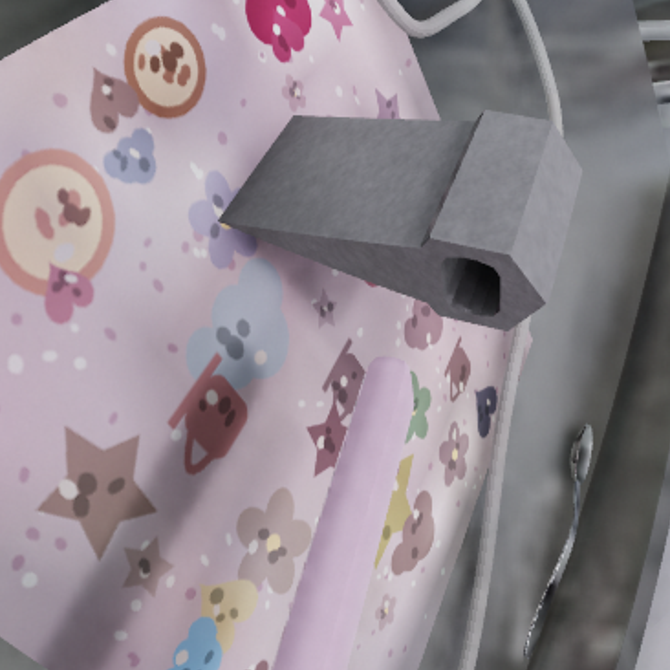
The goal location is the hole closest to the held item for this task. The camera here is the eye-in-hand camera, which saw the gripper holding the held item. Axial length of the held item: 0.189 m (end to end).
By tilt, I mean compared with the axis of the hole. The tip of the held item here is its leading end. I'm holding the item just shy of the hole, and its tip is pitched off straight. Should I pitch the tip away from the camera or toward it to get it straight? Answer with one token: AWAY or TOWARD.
TOWARD
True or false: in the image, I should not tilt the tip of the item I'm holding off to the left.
True
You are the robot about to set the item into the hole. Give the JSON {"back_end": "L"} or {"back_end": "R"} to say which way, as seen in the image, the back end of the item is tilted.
{"back_end": "R"}
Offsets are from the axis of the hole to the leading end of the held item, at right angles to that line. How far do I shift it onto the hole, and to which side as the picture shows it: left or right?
7.4 mm to the right
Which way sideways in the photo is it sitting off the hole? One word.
left
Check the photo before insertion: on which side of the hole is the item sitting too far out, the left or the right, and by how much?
The left, 7.4 mm
